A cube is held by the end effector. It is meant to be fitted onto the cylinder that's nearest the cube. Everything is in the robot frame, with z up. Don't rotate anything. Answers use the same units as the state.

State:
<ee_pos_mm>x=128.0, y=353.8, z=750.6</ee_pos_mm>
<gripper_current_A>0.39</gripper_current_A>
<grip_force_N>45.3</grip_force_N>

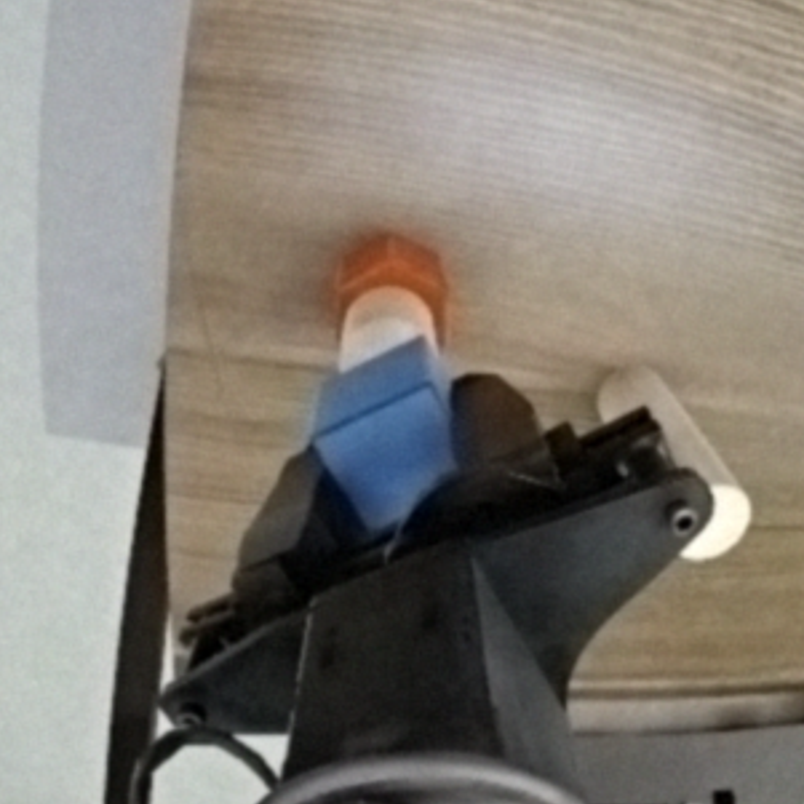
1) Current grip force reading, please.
45.3 N
